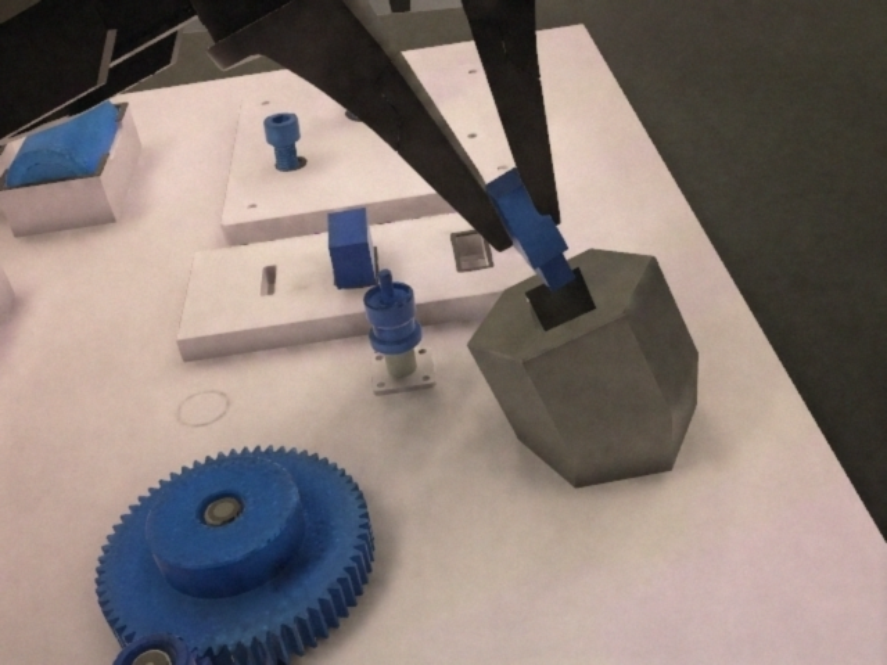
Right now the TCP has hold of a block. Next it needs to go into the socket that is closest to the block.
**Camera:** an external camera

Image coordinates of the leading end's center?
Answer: [550, 269]

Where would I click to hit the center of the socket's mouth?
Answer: [558, 300]

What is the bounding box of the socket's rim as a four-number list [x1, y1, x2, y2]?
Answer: [524, 266, 596, 336]

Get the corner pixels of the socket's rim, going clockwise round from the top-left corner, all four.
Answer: [524, 292], [578, 266], [596, 308], [537, 336]

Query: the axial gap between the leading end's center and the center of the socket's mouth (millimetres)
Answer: 6 mm

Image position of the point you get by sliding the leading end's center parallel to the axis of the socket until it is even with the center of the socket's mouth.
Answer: [560, 289]

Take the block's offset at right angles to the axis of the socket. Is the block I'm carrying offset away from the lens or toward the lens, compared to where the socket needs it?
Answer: It's offset away from the lens.

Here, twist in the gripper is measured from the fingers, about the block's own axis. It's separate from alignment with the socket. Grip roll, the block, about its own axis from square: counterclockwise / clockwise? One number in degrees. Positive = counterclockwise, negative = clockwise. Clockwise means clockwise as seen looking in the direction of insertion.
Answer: 10

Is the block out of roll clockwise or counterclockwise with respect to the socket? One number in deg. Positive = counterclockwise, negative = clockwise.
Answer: 10

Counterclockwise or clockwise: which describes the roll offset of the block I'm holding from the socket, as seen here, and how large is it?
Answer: Counterclockwise, 10°.

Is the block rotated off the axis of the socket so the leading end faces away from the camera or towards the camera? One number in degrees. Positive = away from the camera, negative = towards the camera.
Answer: 10

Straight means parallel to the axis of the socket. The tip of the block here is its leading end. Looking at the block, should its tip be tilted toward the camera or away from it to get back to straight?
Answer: toward
